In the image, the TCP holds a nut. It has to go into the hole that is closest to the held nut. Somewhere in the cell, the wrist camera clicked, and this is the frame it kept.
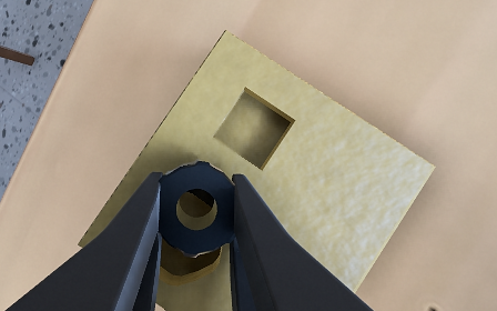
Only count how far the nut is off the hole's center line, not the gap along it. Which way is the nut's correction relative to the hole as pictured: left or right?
Left

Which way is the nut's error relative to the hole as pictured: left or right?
Right

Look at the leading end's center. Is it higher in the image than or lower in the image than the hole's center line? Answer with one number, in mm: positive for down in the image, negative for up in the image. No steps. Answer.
-10.4

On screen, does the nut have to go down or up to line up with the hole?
Down

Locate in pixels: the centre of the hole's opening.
(179, 238)

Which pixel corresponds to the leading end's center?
(196, 199)

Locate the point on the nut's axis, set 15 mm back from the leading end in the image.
(196, 208)

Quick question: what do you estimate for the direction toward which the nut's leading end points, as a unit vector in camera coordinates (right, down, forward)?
[-0.01, 0.08, 1.00]

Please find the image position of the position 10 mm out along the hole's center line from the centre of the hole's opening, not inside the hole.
(175, 246)

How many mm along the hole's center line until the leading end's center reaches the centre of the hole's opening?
Unclear from nearly end-on: probably 0 to 10 mm. A look from the side would help.

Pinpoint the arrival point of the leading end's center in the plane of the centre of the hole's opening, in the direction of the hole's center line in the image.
(197, 198)

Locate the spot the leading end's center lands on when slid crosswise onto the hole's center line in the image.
(178, 239)

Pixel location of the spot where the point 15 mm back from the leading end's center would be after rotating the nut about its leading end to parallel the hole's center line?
(192, 206)
